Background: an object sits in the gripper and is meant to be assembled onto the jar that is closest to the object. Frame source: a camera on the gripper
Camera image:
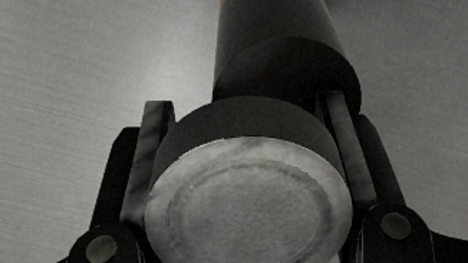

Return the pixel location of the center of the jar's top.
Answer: (287, 104)
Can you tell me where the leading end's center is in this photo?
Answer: (247, 173)
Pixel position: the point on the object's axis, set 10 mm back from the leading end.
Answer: (249, 210)
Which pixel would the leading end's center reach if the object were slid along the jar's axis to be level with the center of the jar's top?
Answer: (245, 106)
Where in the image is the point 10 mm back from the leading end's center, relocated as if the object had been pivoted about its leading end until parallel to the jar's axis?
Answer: (248, 209)
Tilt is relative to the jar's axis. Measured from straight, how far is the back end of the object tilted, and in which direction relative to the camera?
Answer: 2.5°, away from the camera
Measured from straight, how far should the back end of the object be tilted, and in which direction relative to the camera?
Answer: 2.5°, toward the camera
